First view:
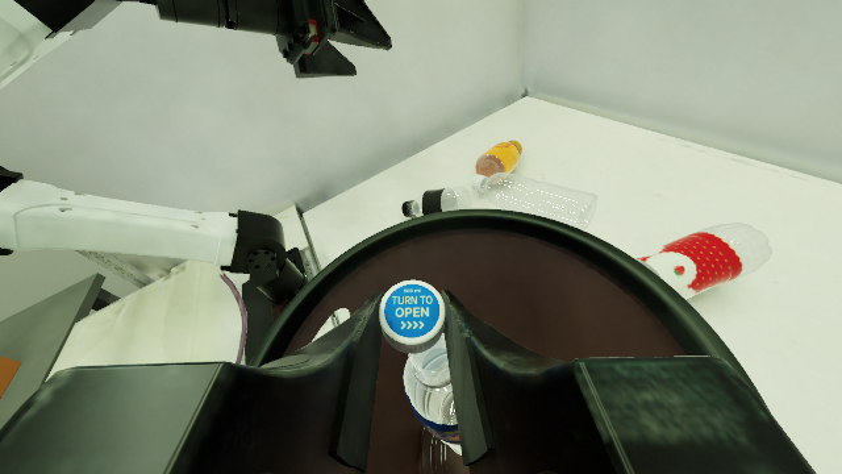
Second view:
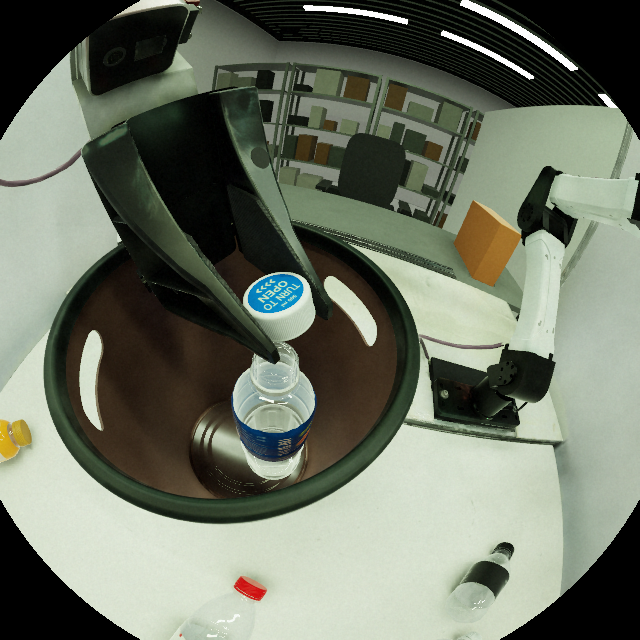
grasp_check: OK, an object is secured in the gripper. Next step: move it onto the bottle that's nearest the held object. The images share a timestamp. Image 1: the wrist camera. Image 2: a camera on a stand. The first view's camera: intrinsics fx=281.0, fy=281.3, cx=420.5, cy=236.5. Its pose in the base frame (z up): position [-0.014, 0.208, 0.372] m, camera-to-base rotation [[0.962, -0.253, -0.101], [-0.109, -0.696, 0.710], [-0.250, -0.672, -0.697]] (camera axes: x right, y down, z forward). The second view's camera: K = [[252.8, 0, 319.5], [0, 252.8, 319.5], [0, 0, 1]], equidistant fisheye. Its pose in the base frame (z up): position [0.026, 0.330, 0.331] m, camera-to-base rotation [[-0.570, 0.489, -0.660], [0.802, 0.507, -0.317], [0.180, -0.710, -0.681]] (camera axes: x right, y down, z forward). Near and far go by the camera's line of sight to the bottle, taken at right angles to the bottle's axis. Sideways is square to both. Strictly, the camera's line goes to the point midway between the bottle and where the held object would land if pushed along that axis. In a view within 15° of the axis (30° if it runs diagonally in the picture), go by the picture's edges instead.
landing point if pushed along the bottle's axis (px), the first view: x=428, y=347
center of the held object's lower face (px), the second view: x=282, y=315
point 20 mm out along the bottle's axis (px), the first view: x=420, y=334
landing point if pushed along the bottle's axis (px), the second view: x=278, y=357
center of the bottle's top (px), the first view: x=429, y=349
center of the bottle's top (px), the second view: x=275, y=356
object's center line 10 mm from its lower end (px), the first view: x=412, y=313
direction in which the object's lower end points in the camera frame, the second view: [0.11, 0.66, 0.74]

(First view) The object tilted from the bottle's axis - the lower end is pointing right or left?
left

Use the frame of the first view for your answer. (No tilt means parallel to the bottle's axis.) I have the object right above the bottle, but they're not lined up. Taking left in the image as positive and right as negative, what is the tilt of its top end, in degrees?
-8°
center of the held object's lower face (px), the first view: x=412, y=320
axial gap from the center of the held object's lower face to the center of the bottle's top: 32.7 mm
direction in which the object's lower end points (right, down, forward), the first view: [0.00, 0.57, 0.82]

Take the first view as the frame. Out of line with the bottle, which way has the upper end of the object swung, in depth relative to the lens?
Toward the lens

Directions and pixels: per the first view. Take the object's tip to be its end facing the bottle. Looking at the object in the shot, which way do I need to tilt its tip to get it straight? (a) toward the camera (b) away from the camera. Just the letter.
a
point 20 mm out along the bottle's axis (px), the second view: x=277, y=332
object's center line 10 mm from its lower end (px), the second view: x=277, y=300
